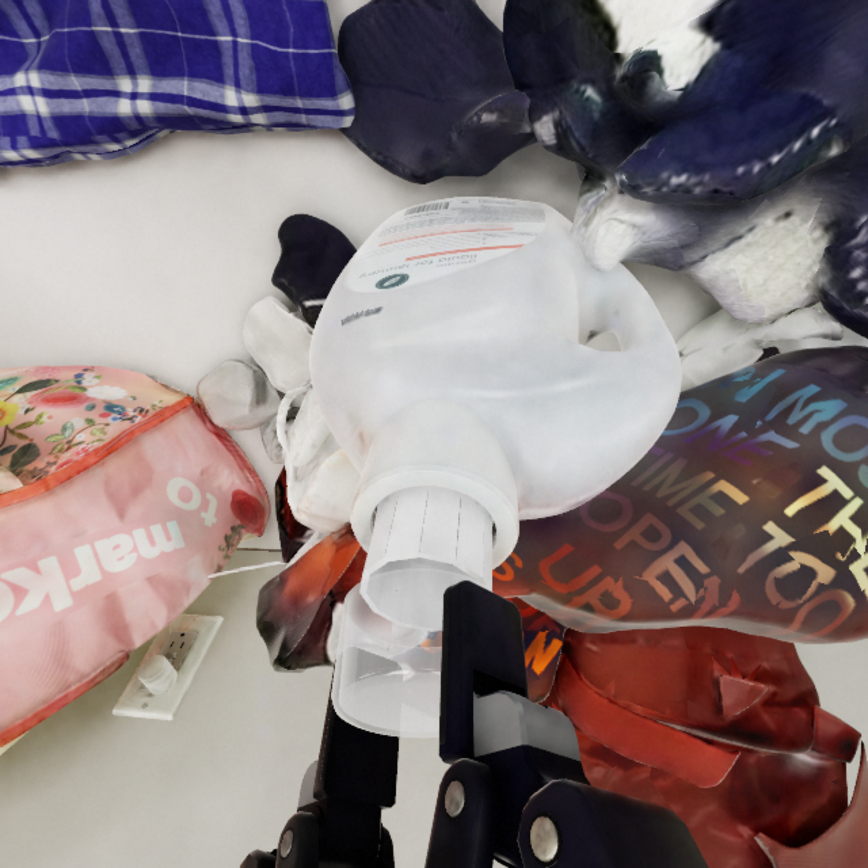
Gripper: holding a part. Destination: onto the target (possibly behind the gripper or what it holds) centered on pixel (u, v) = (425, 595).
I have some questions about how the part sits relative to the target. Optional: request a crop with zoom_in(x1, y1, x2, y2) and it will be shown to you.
zoom_in(260, 530, 520, 790)
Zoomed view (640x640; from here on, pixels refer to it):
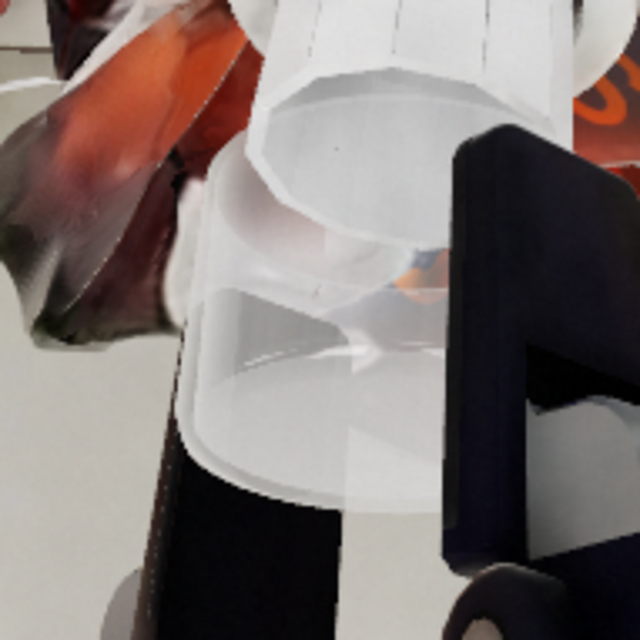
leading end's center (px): [401, 202]
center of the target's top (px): [406, 161]
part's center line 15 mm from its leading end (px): [396, 332]
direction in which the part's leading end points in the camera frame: [0.02, -0.66, 0.75]
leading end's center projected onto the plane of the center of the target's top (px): [406, 164]
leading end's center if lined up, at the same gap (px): [401, 200]

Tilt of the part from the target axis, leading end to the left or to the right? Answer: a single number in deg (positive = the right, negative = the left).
-5

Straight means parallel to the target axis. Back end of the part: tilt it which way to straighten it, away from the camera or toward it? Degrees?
Toward the camera, 3°

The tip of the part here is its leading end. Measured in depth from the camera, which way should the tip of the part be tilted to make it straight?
Away from the camera
